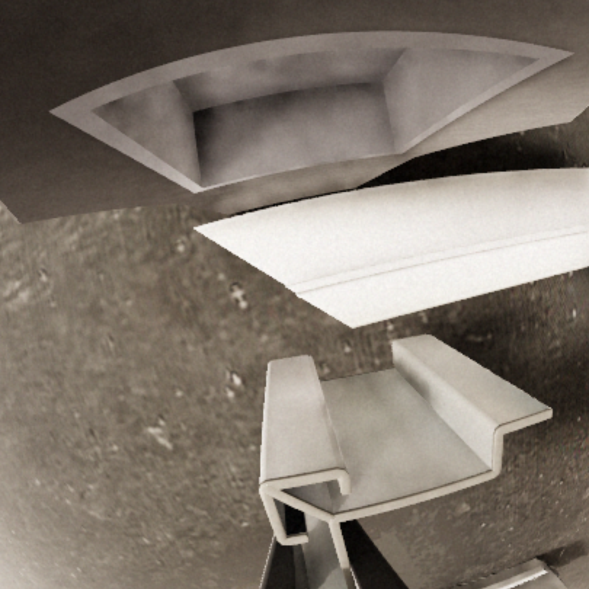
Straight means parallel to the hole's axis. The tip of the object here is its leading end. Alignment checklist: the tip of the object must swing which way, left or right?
left
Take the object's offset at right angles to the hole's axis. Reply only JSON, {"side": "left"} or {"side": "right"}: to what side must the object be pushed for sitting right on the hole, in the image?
{"side": "left"}
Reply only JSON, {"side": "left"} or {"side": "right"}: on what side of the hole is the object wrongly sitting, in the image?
{"side": "right"}
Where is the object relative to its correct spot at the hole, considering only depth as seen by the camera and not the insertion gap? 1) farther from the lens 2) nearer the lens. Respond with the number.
1
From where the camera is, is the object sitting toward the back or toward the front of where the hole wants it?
back
